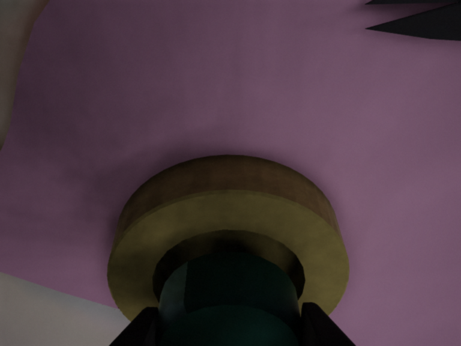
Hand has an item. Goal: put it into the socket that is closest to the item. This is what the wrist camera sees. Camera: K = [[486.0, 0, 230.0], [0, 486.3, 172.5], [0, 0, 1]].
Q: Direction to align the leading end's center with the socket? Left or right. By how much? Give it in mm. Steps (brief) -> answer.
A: Leading end at (228, 304), socket at (228, 285)
Gap along the axis ≈ 2.5 mm
Pushed straight in, it lands at (228, 296)
Its miss has a component of 0.5 px left
Scale that way ≈ 4.0 px/mm
Offset = 0.5 / 4.0 = 0.1 mm
Final answer: 0.1 mm right
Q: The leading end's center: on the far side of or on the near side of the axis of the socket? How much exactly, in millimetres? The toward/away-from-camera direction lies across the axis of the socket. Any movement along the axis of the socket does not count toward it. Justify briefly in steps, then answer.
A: Leading end at (228, 304), socket at (228, 285)
Gap along the axis ≈ 2.5 mm
Pushed straight in, it lands at (228, 296)
Its miss has a component of 10.9 px to the far side
Scale that way ≈ 2.64 px/mm
Offset = 10.9 / 2.64 = 4.1 mm
Final answer: 4.1 mm to the far side
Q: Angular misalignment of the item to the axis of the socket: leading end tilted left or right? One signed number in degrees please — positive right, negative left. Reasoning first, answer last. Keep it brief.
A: Leading end at (228, 304)
10 mm back along its center line: (229, 336)
If it were straight, that would be at (229, 339)
The difference has a component of 0.8 px left
At about 4.32 px/mm, that's 0.8 / 4.32 = 0.2 mm
Its tail end leans asin(0.2 / 10) = 1° that way, so its leading end points right
Final answer: 1
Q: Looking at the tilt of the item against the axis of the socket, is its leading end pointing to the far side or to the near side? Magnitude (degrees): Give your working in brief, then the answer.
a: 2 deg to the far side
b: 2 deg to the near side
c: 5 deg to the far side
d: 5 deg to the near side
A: Leading end at (228, 304)
10 mm back along its center line: (229, 336)
If it were straight, that would be at (229, 339)
The difference has a component of 2.3 px to the near side
At about 2.6 px/mm, that's 2.3 / 2.6 = 0.9 mm
Its tail end leans asin(0.9 / 10) = 5° that way, so its leading end points to the far side
Final answer: c
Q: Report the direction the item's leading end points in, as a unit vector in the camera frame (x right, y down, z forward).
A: [-0.01, -0.52, 0.85]
